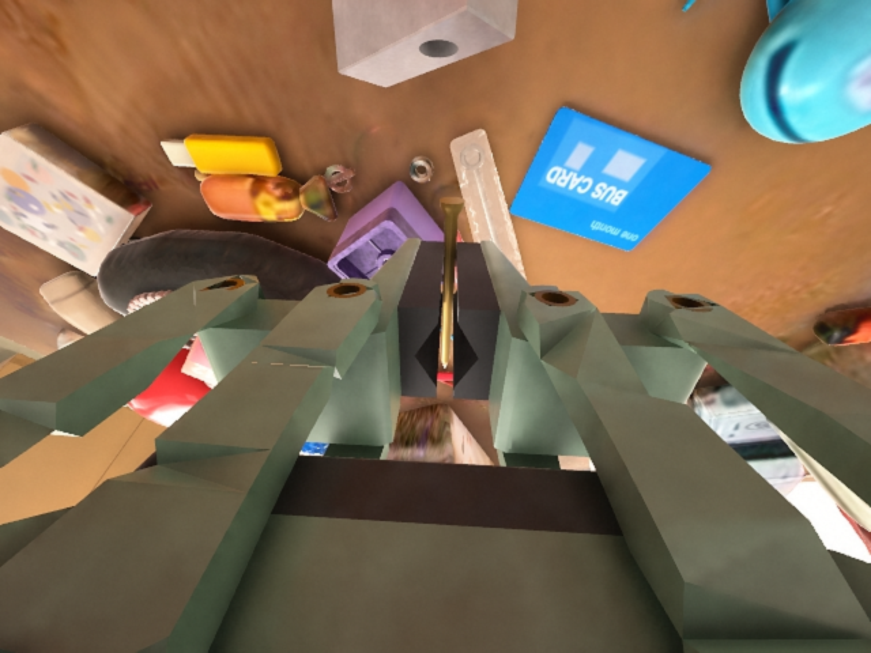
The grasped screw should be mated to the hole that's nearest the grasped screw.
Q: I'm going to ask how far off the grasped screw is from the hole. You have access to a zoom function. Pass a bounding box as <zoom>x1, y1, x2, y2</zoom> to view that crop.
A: <zoom>260, 0, 640, 380</zoom>
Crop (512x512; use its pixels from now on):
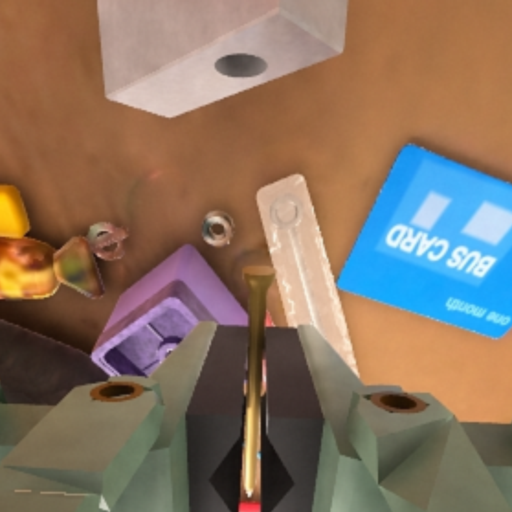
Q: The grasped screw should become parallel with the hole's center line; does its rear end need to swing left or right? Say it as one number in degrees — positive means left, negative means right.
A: -1
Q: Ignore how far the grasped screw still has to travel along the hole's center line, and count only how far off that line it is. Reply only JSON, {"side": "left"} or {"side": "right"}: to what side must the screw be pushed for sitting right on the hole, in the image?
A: {"side": "left"}
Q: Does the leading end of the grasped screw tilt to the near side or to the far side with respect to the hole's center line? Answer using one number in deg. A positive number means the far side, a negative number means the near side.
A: -16
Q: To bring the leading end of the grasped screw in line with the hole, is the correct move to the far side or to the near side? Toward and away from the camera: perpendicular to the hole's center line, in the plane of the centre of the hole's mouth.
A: Far side
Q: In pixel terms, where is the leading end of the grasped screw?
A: [259, 270]
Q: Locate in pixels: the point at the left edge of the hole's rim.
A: [214, 66]
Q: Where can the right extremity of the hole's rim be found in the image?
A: [267, 66]
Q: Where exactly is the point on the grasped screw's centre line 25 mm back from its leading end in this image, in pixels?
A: [254, 375]
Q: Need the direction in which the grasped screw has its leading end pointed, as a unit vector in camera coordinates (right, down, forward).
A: [0.01, -0.79, -0.61]
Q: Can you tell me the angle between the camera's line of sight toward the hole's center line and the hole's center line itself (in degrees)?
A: 70
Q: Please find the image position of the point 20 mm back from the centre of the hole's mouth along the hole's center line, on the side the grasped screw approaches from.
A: [239, 190]
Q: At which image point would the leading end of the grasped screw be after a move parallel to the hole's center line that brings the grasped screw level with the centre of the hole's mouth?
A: [265, 58]
